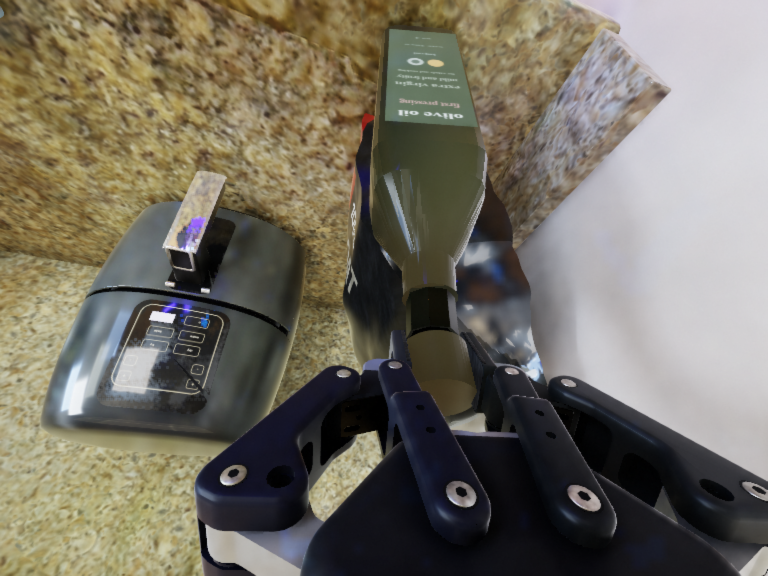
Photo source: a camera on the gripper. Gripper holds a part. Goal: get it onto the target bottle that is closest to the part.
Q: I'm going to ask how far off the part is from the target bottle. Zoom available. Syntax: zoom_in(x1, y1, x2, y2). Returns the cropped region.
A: zoom_in(360, 290, 510, 440)
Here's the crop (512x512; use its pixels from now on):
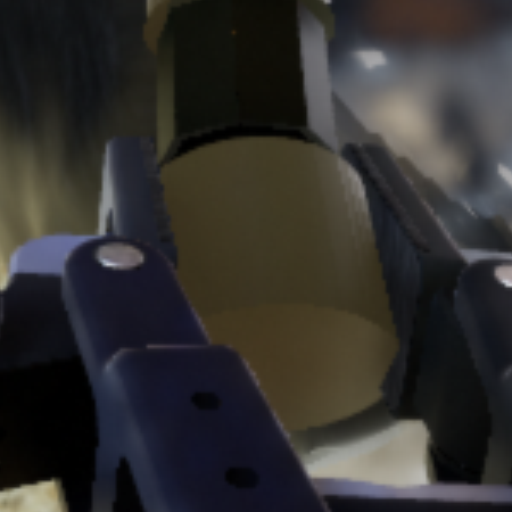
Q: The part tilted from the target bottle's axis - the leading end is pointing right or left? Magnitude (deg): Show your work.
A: Leading end at (250, 206)
20 mm back along its center line: (267, 333)
If it were straight, that would be at (258, 348)
The difference has a component of 8.9 px right
At about 7.76 px/mm, that's 8.9 / 7.76 = 1.1 mm
Its tail end leans asin(1.1 / 20) = 3° that way, so its leading end points left
So: 3° left
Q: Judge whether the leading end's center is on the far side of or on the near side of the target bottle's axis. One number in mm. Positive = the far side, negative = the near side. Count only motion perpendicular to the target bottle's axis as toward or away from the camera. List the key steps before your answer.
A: Leading end at (250, 206), target bottle at (247, 160)
Gap along the axis ≈ 9.0 mm
Pushed straight on, it lands at (246, 148)
Its miss has a component of 11.9 px to the near side
Scale that way ≈ 2.98 px/mm
Offset = 11.9 / 2.98 = 4.0 mm
So: -4.0
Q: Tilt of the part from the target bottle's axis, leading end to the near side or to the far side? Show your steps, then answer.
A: If it were straight, the part would be seen about 67° from end-on
It's seen about 54° from end-on
Its tail end leans 67 - 54 = 13° to the near side, so its leading end points to the far side
So: Far side
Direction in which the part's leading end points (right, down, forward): [0.00, -0.68, 0.73]
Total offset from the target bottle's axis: 4.0 mm
